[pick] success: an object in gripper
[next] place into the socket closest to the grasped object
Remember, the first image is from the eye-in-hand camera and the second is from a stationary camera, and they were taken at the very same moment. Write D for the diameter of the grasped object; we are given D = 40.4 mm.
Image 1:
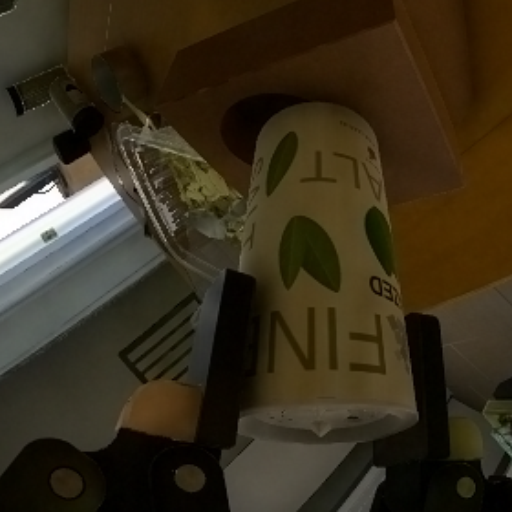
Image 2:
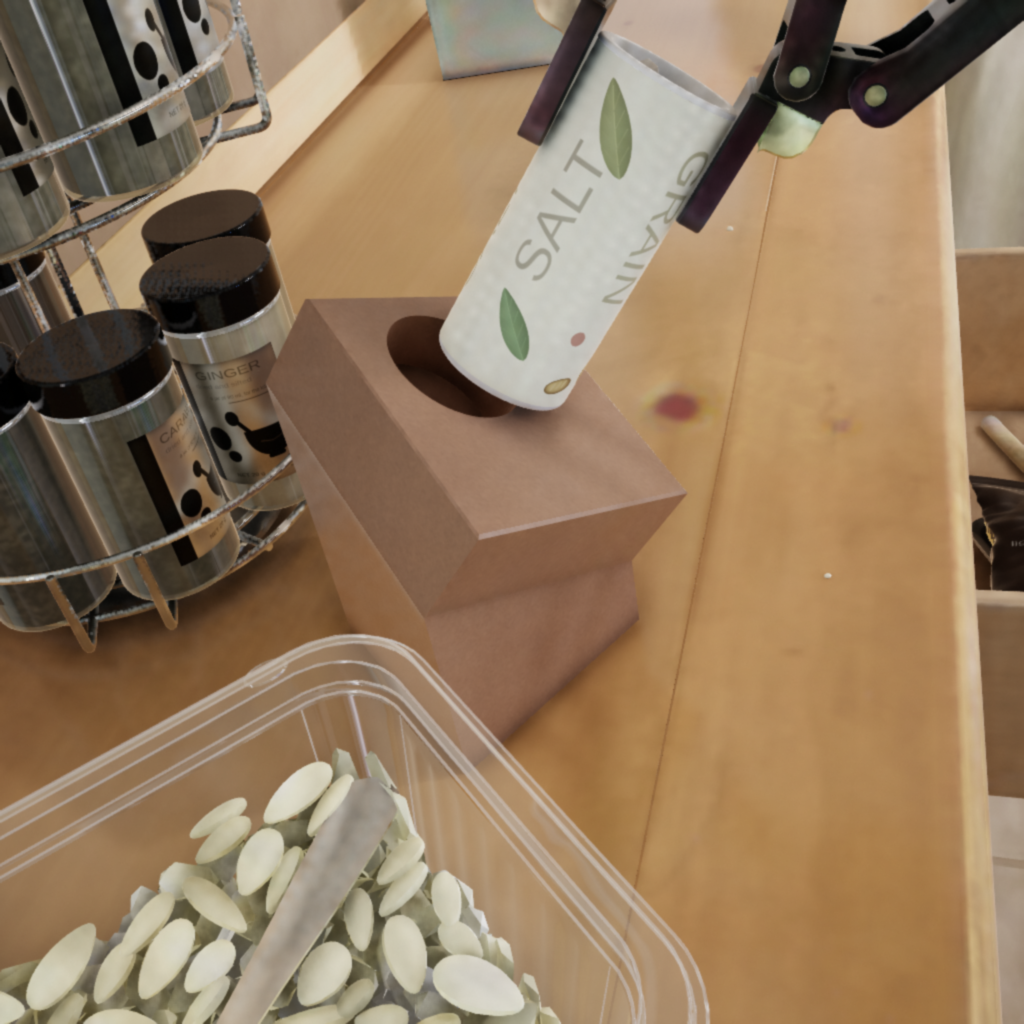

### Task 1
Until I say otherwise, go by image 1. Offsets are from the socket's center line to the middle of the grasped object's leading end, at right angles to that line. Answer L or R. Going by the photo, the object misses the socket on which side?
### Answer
R

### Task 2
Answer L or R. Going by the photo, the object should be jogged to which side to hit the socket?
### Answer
L

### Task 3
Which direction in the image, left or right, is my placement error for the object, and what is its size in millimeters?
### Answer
Right, 13 mm

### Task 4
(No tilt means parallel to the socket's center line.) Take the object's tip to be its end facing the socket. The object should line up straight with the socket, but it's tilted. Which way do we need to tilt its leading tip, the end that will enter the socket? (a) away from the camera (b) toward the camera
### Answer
b

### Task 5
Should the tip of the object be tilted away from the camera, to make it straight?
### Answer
No

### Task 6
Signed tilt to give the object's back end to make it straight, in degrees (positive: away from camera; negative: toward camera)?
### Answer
+9°

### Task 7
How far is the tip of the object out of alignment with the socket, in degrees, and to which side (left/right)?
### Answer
2 degrees, left

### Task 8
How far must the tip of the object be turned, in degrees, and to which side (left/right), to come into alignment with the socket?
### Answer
2 degrees, right

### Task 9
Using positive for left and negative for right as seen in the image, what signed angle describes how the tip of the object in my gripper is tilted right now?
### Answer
2°
